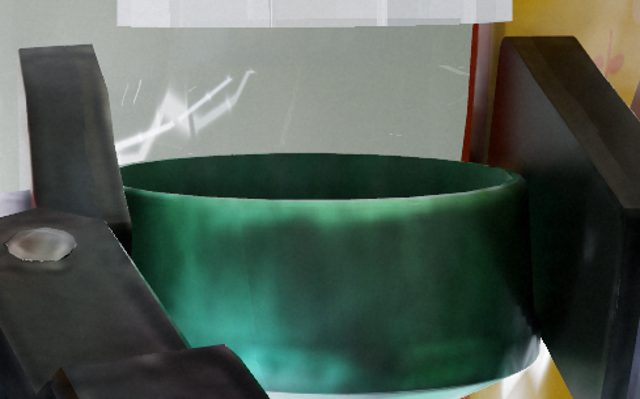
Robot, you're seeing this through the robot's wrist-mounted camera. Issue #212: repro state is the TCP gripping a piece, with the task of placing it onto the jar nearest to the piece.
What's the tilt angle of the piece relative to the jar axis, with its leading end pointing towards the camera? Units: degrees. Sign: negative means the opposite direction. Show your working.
Leading end at (305, 173)
10 mm back along its center line: (305, 280)
If it were straight, that would be at (307, 280)
The difference has a component of 0.1 px further from the camera
At about 1.79 px/mm, that's 0.1 / 1.79 = 0.1 mm
Its back end leans asin(0.1 / 10) = 1° that way, so its leading end points nearer to the camera
Final answer: 1
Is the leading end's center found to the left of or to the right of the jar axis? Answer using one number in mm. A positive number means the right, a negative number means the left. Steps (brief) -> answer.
Leading end at (305, 173), jar at (308, 24)
Gap along the axis ≈ 13.9 mm
Pushed straight on, it lands at (302, 24)
Its miss has a component of 5.4 px to the left
Scale that way ≈ 10.95 px/mm
Offset = 5.4 / 10.95 = 0.5 mm
Final answer: -0.5
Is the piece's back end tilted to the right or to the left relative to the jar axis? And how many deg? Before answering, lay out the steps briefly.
Leading end at (305, 173)
10 mm back along its center line: (305, 280)
If it were straight, that would be at (307, 280)
The difference has a component of 1.5 px to the left
At about 10.79 px/mm, that's 1.5 / 10.79 = 0.1 mm
Its back end leans asin(0.1 / 10) = 1° that way, so its leading end points to the right
Final answer: 1° left
